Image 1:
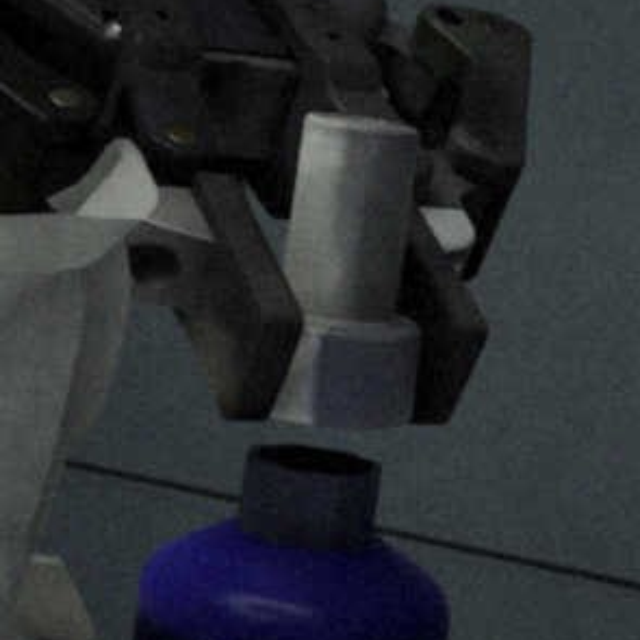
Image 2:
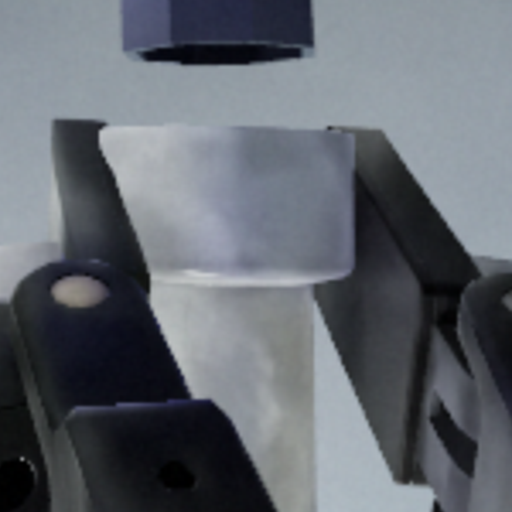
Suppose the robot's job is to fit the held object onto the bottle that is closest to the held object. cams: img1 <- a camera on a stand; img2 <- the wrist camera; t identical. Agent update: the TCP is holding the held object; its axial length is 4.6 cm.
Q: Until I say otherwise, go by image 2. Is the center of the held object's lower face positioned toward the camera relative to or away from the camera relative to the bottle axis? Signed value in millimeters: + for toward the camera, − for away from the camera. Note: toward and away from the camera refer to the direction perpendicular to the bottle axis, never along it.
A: 0.2
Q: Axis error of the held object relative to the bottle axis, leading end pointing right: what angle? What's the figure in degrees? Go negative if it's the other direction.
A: 1
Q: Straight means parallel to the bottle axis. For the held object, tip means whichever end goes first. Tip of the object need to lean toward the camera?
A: No
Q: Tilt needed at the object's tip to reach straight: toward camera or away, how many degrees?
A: Away, 2°
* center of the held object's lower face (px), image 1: (323, 407)
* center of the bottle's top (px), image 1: (315, 460)
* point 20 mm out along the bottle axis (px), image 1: (332, 338)
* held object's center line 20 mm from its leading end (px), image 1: (340, 285)
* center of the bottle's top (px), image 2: (220, 54)
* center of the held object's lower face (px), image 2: (224, 131)
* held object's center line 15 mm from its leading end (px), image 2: (226, 269)
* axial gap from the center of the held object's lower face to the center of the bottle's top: 8.8 mm
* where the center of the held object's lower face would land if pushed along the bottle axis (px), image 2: (221, 54)
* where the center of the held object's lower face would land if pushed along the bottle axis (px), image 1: (315, 459)
